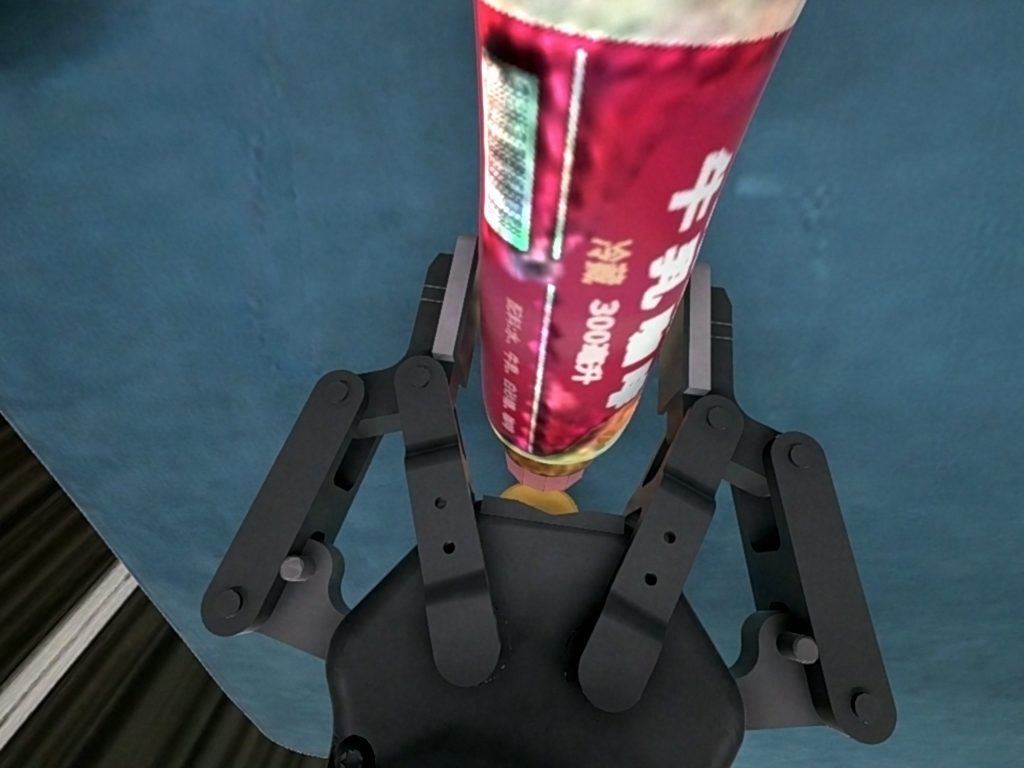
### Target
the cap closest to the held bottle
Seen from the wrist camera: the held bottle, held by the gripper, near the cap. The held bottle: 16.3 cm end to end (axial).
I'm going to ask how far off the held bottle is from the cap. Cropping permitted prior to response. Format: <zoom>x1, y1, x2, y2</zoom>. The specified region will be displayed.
<zoom>320, 80, 900, 660</zoom>
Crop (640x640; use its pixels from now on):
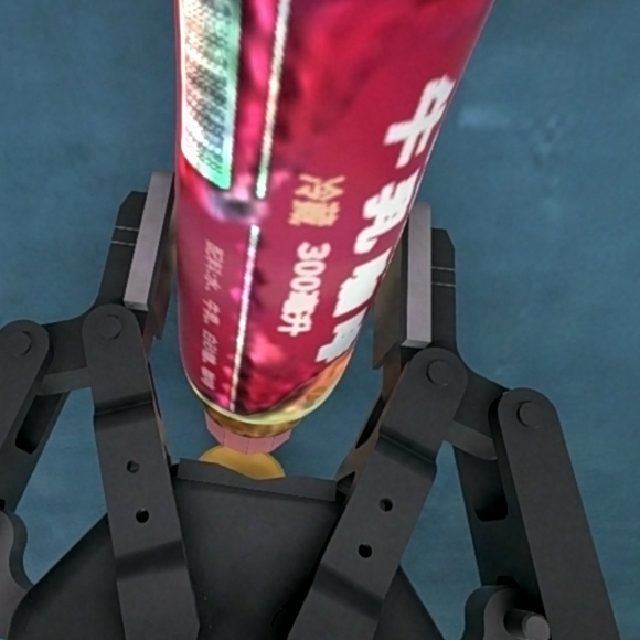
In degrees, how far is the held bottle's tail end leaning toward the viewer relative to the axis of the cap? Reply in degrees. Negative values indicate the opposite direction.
15
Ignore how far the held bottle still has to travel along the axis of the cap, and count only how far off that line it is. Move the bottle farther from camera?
Yes
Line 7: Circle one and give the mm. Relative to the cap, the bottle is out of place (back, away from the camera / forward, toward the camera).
Forward, toward the camera, 3.4 mm
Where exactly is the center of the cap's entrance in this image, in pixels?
[239, 477]
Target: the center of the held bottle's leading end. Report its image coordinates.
[249, 414]
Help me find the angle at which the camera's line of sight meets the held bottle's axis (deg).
32°
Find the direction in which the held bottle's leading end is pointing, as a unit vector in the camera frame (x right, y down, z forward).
[-0.05, 0.64, 0.77]
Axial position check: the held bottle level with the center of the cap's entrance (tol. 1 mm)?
no
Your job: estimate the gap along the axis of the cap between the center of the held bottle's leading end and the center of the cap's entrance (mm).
37.5 mm
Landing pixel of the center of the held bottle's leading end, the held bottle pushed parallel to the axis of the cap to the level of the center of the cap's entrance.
[239, 483]
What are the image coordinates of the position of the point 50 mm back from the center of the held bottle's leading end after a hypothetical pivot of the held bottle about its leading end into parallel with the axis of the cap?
[266, 295]
